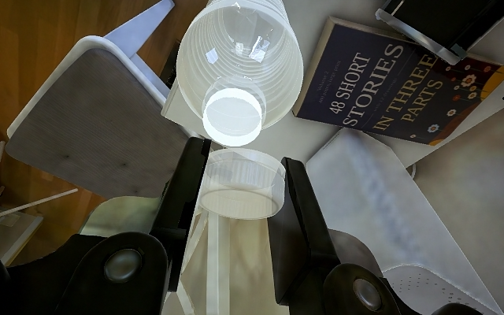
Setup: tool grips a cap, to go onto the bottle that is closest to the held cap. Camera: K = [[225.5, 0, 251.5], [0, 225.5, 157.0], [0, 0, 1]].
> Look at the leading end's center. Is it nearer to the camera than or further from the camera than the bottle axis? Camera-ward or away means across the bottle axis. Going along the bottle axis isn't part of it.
further
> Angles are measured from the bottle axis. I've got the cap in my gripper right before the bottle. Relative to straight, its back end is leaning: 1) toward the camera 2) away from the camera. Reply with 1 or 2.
2
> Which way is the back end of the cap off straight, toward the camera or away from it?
Away from the camera, by 15°.
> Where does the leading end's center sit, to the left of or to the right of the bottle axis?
right
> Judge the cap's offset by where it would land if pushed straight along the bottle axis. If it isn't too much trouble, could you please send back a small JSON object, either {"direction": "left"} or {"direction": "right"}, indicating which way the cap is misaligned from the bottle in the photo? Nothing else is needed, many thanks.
{"direction": "right"}
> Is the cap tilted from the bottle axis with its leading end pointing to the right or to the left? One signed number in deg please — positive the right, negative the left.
1
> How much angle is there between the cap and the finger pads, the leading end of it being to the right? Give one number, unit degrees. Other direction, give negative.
0
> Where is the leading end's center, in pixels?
[242, 172]
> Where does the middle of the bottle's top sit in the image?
[232, 123]
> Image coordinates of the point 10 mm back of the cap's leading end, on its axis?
[239, 201]
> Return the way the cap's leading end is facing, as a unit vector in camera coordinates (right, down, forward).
[0.08, -0.83, 0.54]
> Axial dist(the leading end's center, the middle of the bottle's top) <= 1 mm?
no
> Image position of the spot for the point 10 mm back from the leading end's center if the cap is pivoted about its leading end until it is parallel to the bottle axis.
[240, 197]
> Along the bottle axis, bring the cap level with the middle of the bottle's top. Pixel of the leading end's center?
[246, 137]
